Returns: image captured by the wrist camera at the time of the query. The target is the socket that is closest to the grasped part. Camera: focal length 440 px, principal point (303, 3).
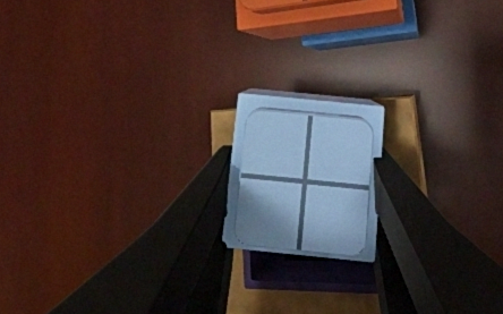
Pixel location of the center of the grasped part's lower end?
(305, 157)

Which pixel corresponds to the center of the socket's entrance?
(309, 209)

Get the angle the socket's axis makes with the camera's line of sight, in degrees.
21.0 degrees

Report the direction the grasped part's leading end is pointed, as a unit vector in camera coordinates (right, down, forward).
[0.01, 0.14, 0.99]

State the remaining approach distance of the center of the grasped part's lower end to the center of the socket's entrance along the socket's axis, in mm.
6.5 mm

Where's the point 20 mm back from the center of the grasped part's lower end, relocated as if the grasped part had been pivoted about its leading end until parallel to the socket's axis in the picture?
(279, 171)

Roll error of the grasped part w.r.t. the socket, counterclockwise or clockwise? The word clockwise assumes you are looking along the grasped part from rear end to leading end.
Clockwise

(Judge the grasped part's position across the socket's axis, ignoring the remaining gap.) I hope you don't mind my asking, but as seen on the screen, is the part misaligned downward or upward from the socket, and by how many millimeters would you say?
Upward, 14.0 mm

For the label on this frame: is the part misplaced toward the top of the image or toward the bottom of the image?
Top

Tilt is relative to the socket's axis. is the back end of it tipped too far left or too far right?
right

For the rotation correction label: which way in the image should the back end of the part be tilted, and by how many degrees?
Left, 15.6°
